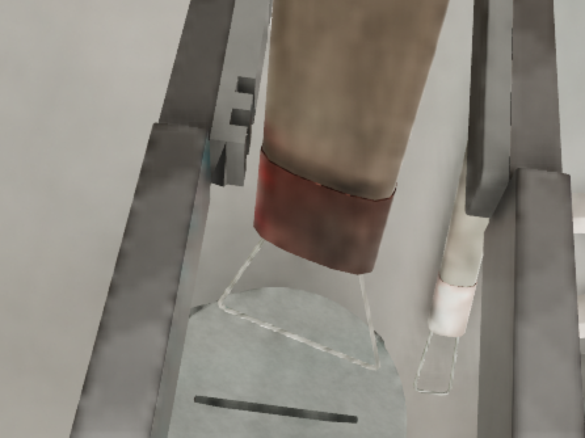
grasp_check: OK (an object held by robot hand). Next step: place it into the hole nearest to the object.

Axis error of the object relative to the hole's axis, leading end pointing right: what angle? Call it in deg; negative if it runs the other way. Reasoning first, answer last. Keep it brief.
Leading end at (297, 338)
50 mm back along its center line: (316, 237)
If it were straight, that would be at (317, 235)
The difference has a component of 0.2 px left
At about 4.78 px/mm, that's 0.2 / 4.78 = 0.0 mm
Its back end leans asin(0.0 / 50) = 0° that way
=> 0
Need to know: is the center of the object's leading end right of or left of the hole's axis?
right
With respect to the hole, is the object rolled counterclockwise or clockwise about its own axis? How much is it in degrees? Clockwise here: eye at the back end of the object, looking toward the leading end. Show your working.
Across its leading end, its midline runs from (219, 307) to (376, 370)
Matched to the hole, that would run from (213, 327) to (380, 349)
So it's rolled about 15° clockwise
=> clockwise, 15°
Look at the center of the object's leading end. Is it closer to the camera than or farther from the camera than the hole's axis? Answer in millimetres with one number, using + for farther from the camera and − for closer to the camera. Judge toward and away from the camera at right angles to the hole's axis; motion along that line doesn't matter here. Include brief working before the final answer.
Leading end at (297, 338), hole at (276, 410)
Gap along the axis ≈ 34.0 mm
Pushed straight in, it lands at (286, 395)
Its miss has a component of 16.6 px farther from the camera
Scale that way ≈ 3.85 px/mm
Offset = 16.6 / 3.85 = 4.3 mm
=> 4.3
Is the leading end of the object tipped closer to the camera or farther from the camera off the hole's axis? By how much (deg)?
farther, 1°
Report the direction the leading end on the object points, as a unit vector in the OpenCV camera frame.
[-0.12, 0.68, 0.72]
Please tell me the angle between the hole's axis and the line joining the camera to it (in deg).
21°
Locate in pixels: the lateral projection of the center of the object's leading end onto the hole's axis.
(286, 354)
